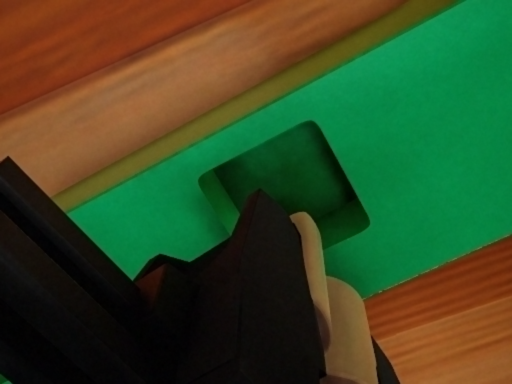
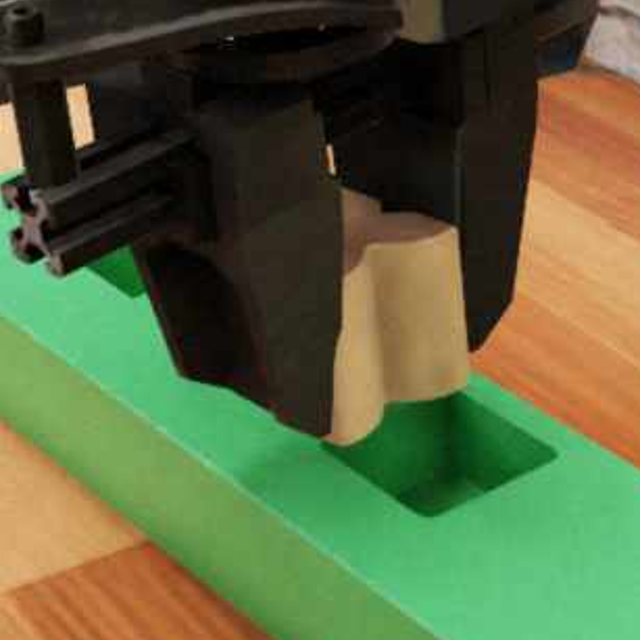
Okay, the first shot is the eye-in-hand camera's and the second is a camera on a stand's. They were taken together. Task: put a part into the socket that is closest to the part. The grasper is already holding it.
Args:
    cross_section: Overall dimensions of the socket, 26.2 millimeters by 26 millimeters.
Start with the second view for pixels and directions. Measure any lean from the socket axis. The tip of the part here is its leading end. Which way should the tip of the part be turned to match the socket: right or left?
Left
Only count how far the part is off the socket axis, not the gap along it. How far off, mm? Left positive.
11.7 mm
